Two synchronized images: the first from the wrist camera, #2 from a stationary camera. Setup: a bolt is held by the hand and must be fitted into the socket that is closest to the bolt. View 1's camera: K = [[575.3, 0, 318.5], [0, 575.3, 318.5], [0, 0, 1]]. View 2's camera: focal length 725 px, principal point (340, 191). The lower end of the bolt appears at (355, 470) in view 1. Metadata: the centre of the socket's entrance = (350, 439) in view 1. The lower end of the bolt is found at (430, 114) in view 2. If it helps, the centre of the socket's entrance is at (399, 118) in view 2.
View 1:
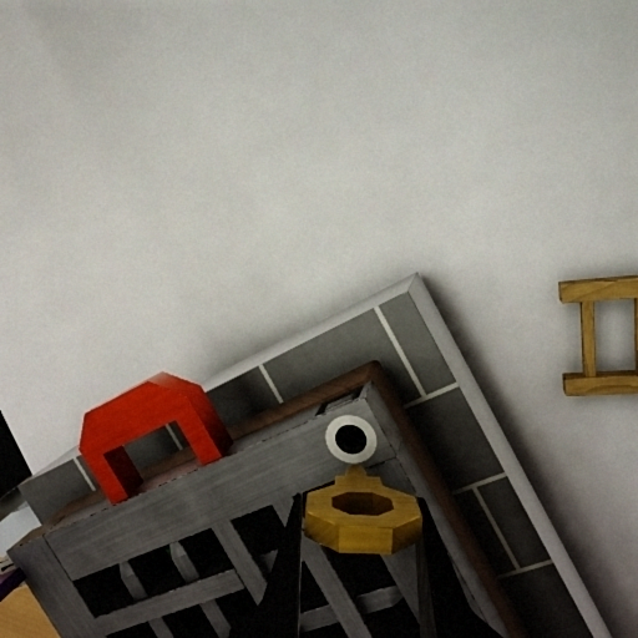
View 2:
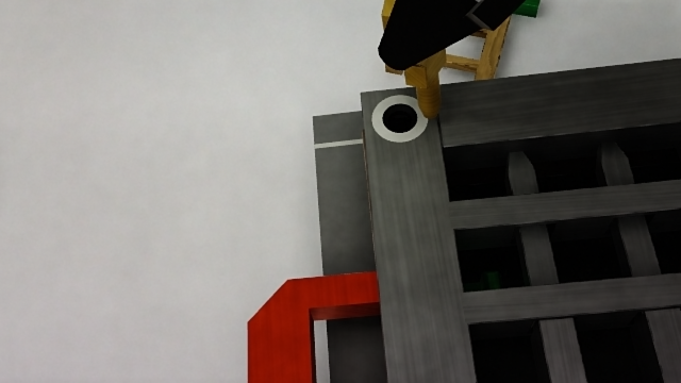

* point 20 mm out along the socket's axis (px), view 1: (336, 473)
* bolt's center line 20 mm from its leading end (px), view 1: (358, 496)
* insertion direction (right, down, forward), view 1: [0.24, -0.24, 0.94]
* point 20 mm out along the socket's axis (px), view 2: (398, 73)
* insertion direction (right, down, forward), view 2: [0.09, 0.46, 0.88]
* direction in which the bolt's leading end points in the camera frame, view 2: [0.16, 0.69, 0.70]
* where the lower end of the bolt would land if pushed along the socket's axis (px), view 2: (430, 121)
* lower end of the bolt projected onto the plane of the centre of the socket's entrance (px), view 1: (357, 465)
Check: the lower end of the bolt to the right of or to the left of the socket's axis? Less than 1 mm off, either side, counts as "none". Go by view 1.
right
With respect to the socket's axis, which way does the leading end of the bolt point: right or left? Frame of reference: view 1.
left
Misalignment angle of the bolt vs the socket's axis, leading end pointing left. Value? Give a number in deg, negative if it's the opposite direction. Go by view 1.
9
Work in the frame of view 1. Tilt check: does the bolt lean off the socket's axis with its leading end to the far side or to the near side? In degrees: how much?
15° to the far side
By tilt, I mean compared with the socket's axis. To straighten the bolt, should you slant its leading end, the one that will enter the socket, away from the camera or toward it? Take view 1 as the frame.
toward
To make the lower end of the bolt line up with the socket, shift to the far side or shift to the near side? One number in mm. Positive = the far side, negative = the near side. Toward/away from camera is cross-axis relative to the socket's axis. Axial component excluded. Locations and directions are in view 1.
-6.9
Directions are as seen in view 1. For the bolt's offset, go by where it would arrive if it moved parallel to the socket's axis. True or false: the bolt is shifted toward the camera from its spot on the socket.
False
